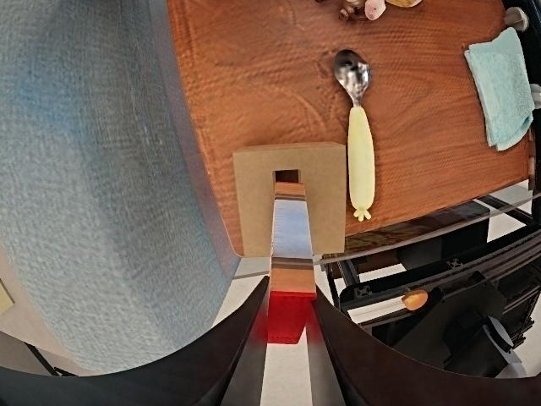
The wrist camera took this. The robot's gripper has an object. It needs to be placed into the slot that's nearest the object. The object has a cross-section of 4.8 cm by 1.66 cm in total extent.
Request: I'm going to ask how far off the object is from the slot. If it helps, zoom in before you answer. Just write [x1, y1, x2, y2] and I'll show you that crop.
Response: [160, 80, 440, 360]
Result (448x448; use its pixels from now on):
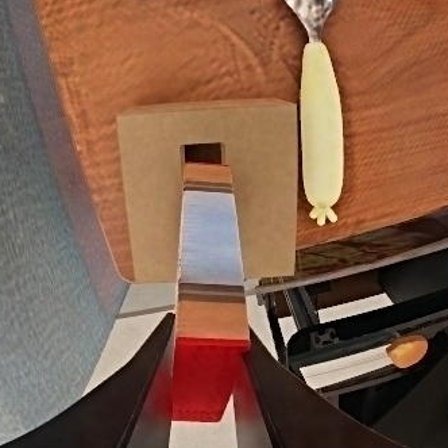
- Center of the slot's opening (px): [205, 202]
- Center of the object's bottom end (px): [201, 214]
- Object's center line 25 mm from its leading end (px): [202, 259]
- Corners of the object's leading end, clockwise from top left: [184, 160], [230, 163], [215, 257], [177, 255]
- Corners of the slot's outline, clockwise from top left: [179, 144], [225, 142], [229, 254], [187, 256]
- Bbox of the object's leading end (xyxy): [177, 160, 230, 257]
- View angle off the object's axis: 39°
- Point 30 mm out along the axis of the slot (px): [206, 229]
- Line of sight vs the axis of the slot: 18°
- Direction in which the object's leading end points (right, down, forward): [0.04, -0.59, 0.81]
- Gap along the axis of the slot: 10 mm
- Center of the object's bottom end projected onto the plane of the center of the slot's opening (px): [201, 206]
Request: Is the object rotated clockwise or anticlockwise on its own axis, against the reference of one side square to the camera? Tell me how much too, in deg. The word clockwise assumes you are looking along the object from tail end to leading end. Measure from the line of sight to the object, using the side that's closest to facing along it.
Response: 6° clockwise
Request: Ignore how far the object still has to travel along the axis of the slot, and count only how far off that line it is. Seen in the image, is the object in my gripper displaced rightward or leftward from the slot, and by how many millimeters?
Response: Leftward, 2 mm
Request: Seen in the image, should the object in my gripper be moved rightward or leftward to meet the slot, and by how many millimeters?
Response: Rightward, 2 mm
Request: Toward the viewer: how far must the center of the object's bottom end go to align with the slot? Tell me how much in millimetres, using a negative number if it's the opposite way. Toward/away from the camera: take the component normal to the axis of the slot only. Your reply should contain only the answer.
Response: 2
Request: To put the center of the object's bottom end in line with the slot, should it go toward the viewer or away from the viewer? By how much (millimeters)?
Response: 2 mm toward
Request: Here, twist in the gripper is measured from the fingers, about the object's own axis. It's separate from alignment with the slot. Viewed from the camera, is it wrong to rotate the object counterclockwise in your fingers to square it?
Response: No
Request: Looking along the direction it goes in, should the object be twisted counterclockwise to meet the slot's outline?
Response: Yes.
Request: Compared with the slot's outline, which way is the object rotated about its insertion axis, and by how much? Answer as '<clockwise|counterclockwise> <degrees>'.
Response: clockwise 8
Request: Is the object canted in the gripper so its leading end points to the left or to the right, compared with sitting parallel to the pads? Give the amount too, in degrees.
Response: 0°
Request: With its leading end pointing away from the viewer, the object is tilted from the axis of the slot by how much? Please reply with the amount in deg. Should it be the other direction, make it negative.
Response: -19
